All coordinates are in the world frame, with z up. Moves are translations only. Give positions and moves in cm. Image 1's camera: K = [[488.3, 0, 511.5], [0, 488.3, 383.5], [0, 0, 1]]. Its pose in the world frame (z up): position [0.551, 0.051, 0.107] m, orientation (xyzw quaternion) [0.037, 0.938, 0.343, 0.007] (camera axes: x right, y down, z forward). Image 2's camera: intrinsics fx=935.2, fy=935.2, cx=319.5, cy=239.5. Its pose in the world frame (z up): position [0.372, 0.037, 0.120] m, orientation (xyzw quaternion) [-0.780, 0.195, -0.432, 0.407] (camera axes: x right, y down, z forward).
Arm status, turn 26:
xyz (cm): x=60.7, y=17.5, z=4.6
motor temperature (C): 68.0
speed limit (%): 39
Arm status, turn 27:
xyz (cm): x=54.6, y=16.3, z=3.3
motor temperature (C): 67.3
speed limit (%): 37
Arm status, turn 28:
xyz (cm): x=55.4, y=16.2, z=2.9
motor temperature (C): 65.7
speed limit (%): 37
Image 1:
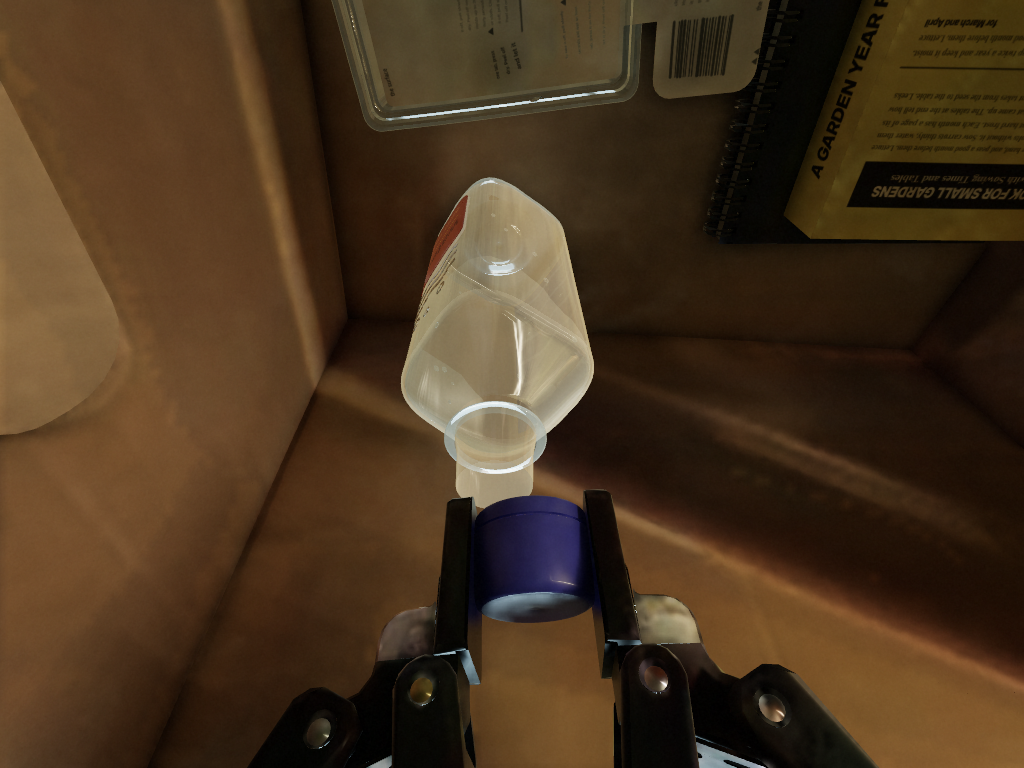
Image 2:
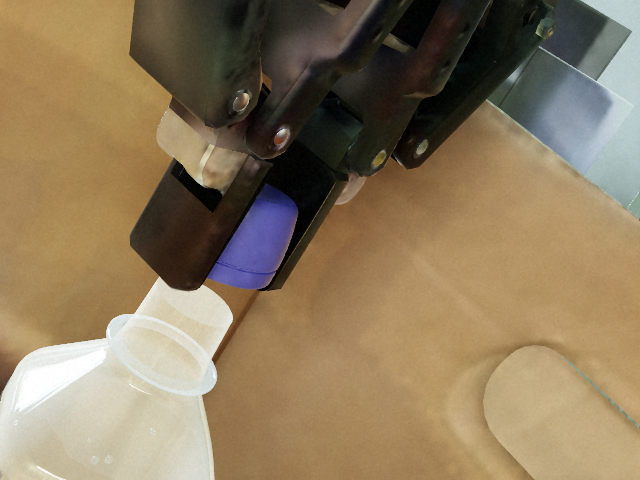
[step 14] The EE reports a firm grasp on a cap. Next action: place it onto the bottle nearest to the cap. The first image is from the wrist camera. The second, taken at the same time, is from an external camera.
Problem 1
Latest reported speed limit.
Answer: 37%
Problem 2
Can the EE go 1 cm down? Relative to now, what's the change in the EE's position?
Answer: x=0.0, y=0.0, z=-1.0
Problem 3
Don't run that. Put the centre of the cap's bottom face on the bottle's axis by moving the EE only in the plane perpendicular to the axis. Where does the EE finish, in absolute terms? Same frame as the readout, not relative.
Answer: x=56.4, y=16.8, z=2.9
